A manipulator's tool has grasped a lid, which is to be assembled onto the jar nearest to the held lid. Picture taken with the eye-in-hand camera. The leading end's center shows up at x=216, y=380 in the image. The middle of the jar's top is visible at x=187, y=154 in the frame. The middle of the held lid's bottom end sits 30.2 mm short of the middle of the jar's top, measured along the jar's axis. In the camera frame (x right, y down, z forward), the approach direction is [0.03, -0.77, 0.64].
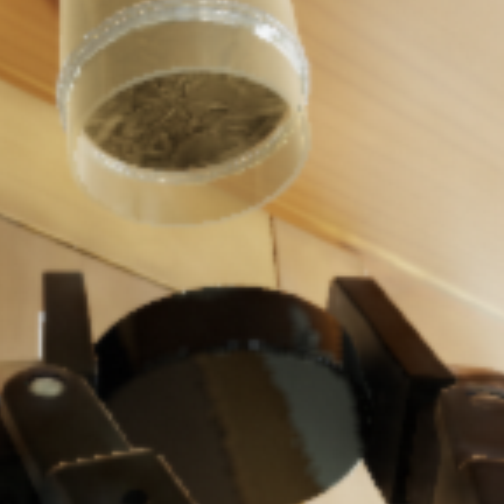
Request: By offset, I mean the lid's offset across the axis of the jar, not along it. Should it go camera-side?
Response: Yes.
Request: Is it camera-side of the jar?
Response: No.
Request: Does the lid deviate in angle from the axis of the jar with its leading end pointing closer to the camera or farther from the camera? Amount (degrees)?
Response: Farther, 10.3 deg
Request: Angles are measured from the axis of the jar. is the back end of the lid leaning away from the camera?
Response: no
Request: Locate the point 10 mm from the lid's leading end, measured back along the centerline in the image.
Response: x=225, y=431
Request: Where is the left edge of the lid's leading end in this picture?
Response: x=81, y=395
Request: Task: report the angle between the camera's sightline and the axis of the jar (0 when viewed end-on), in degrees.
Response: 48.3 deg
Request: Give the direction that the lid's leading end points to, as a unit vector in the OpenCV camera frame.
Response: [0.01, -0.64, 0.77]
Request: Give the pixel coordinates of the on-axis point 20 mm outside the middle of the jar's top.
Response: x=198, y=250
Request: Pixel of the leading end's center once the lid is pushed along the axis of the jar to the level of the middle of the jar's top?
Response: x=200, y=235
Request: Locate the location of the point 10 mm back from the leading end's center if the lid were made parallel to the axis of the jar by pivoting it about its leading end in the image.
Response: x=223, y=437
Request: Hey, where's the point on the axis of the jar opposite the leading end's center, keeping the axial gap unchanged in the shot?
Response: x=204, y=306
